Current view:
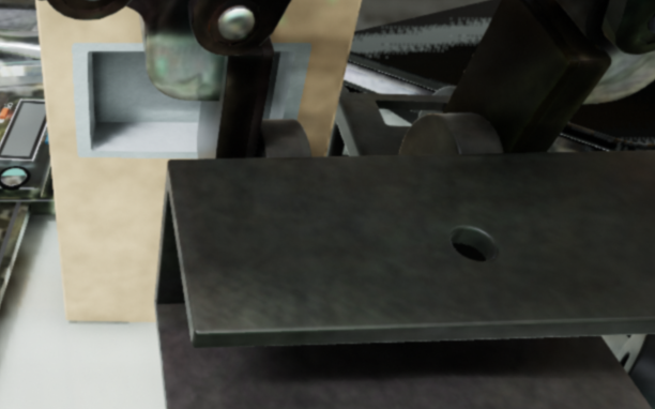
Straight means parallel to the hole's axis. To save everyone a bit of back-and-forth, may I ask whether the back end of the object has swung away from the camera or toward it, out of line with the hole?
Away
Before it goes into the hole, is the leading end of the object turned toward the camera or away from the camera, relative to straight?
toward
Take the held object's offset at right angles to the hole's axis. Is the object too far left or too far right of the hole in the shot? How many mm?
Right, 28.5 mm
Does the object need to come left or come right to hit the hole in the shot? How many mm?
Left, 28.5 mm
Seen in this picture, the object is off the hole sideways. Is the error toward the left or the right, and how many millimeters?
Toward the right, 28.5 mm
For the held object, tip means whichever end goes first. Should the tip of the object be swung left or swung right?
It should be swung right.
